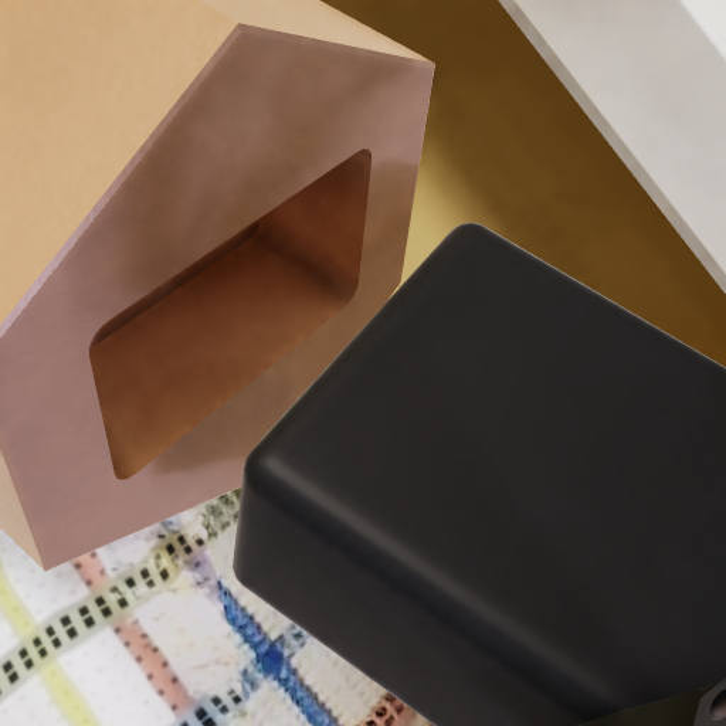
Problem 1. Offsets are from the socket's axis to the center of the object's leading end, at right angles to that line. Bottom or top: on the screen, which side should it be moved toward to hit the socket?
top

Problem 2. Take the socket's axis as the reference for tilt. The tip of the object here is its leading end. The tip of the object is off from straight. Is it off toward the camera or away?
toward

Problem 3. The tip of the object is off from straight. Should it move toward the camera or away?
away
